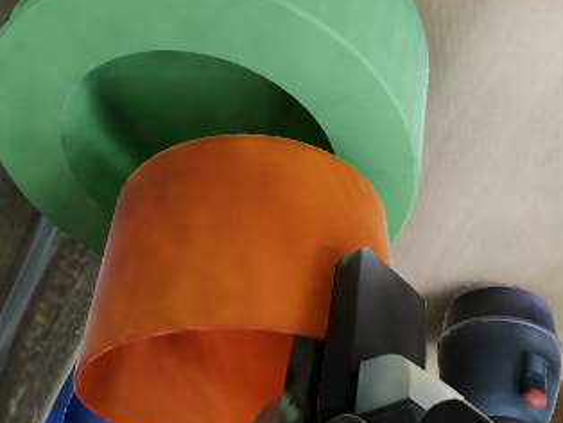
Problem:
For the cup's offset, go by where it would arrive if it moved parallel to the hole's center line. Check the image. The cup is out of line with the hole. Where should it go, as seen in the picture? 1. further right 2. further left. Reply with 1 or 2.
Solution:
2
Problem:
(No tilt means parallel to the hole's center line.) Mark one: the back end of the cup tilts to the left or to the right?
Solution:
right
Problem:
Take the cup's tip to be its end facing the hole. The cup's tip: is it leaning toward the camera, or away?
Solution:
toward
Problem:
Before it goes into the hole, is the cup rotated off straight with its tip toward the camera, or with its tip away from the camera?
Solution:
It's rotated with its tip toward the camera.
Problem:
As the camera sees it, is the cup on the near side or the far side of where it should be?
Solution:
the far side
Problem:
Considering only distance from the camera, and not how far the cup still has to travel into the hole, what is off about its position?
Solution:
It is too far from the camera
